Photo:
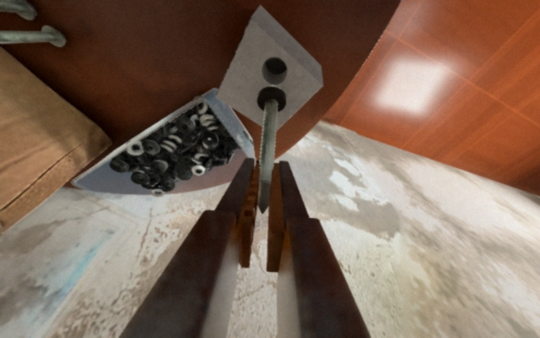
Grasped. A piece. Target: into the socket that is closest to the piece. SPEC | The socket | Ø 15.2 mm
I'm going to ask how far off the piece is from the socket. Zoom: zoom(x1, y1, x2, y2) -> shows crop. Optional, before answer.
zoom(170, 10, 380, 220)
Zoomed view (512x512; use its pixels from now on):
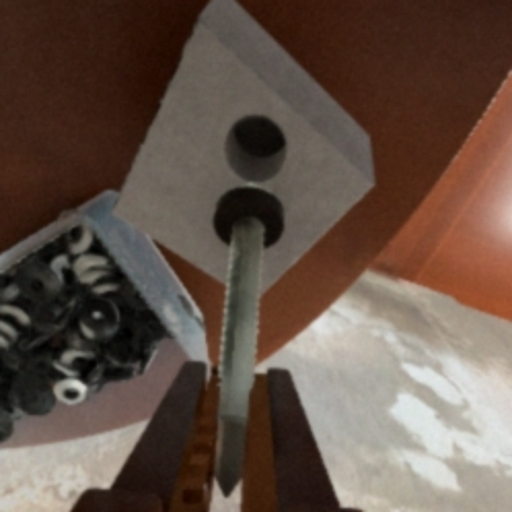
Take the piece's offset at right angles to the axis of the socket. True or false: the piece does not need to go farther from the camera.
False
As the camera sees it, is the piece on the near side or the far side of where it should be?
the near side
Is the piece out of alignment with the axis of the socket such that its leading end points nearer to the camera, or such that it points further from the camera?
Nearer
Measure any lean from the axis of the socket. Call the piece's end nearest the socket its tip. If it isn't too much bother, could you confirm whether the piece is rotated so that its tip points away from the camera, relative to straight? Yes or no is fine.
No
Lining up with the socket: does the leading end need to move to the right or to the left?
Left
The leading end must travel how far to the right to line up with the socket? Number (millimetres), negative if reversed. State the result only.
-1.5
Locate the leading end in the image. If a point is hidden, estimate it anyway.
[250, 200]
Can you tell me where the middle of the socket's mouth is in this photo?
[255, 150]
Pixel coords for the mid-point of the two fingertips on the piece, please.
[234, 404]
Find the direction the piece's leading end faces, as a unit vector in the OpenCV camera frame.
[0.07, -0.94, 0.34]
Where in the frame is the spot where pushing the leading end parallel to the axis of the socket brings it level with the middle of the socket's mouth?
[264, 139]
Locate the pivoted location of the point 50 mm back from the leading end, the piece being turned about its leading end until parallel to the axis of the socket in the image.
[202, 413]
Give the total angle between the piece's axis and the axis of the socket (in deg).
16°
